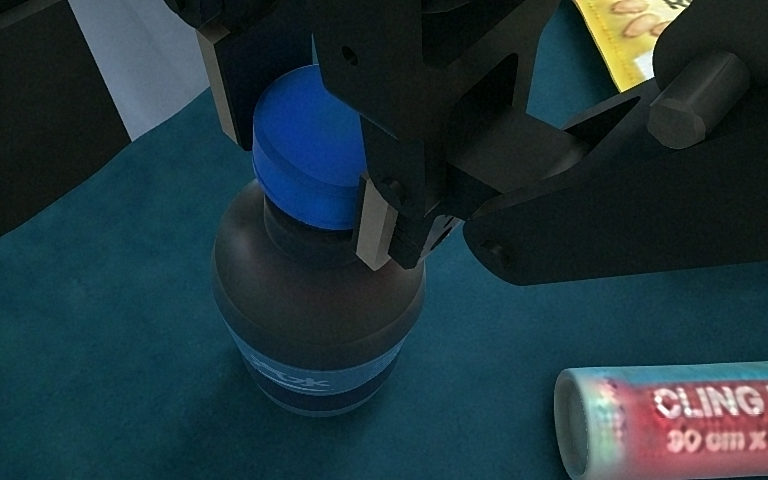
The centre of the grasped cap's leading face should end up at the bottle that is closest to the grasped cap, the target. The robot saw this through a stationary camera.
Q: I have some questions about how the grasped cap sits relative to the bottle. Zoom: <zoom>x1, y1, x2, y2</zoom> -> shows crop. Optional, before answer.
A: <zoom>230, 50, 490, 310</zoom>
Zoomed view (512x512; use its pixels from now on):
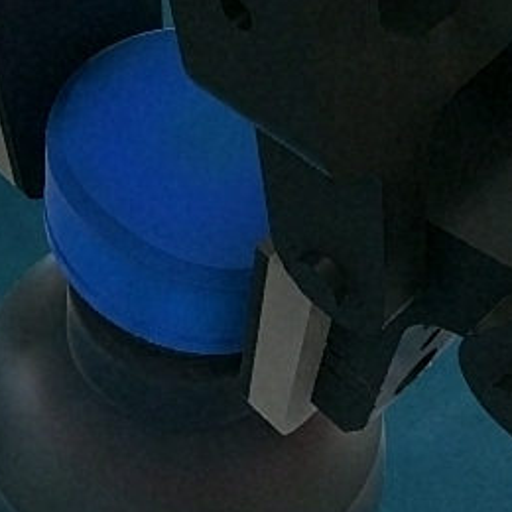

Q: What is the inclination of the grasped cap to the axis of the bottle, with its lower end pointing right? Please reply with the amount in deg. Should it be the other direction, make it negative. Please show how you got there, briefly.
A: Lower end at (198, 223)
10 mm back along its center line: (205, 169)
If it were straight, that would be at (200, 171)
The difference has a component of 5.2 px right
At about 9.59 px/mm, that's 5.2 / 9.59 = 0.5 mm
Its back end leans asin(0.5 / 10) = 3° that way, so its lower end points left
Answer: -3

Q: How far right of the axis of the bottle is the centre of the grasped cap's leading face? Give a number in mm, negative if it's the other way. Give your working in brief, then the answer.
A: Lower end at (198, 223), bottle at (188, 263)
Gap along the axis ≈ 5.2 mm
Pushed straight on, it lands at (197, 247)
Its miss has a component of 8.3 px right
Scale that way ≈ 8.74 px/mm
Offset = 8.3 / 8.74 = 0.9 mm
Answer: 0.9

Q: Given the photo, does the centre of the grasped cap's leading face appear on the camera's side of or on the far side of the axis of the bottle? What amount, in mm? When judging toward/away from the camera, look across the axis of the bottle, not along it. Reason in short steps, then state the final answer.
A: Lower end at (198, 223), bottle at (188, 263)
Gap along the axis ≈ 5.2 mm
Pushed straight on, it lands at (197, 247)
Its miss has a component of 16.7 px away from the camera
Scale that way ≈ 7.5 px/mm
Offset = 16.7 / 7.5 = 2.2 mm
Answer: 2.2 mm to the far side

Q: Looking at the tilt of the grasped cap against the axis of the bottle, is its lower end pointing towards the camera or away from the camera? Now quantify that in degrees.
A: 2 degrees towards

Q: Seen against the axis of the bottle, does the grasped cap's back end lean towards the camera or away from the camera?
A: Away
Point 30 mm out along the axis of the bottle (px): (192, 100)
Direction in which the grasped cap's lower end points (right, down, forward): [-0.15, 0.46, 0.87]
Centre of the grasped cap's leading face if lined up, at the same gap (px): (189, 239)
